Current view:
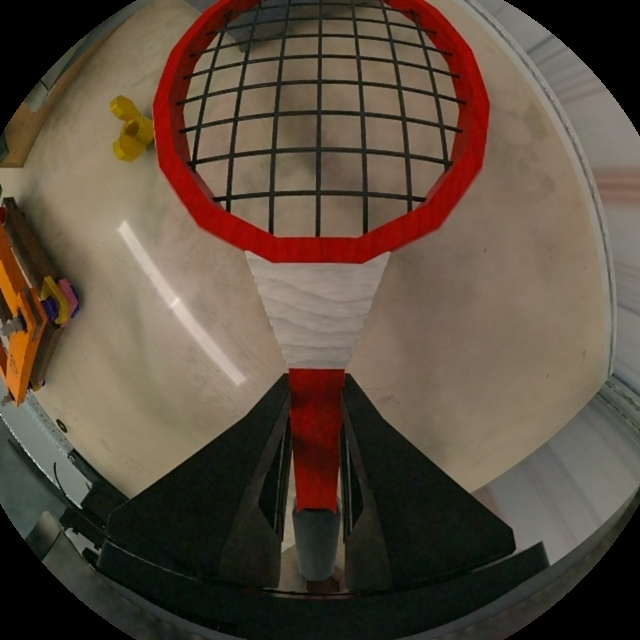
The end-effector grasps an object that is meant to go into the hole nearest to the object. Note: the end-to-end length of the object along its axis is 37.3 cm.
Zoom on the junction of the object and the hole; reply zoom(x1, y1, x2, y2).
zoom(240, 490, 370, 620)
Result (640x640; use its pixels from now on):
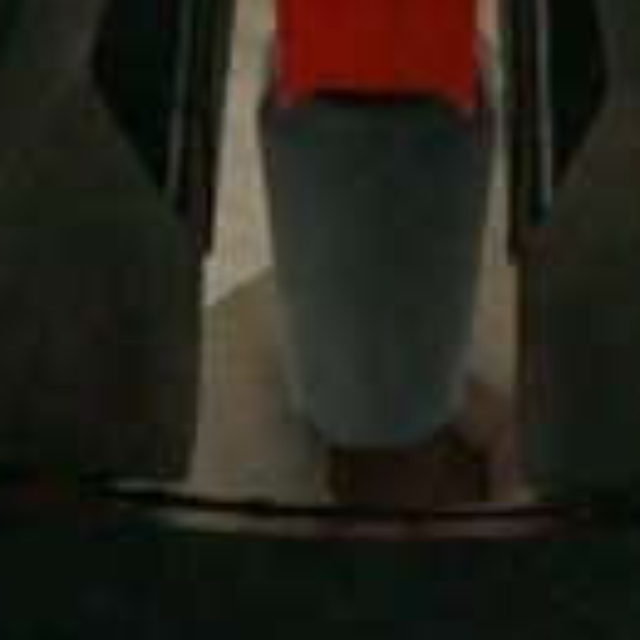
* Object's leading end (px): (378, 380)
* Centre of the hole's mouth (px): (420, 461)
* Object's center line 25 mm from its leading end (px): (377, 317)
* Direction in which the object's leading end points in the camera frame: [-0.01, 0.98, 0.21]
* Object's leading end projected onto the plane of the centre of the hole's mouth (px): (376, 388)
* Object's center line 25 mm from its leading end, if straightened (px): (388, 339)
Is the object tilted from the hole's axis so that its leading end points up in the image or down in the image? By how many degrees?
8° down
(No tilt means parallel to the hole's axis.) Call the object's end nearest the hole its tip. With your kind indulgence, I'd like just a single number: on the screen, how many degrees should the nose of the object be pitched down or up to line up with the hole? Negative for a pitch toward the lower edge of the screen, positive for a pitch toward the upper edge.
+8°
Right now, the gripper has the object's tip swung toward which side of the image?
Right
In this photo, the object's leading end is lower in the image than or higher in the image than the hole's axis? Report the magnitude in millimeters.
12.9 mm higher
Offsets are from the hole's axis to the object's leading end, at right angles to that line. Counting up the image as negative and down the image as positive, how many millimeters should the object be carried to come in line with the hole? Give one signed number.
+12.9 mm
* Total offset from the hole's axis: 14.4 mm
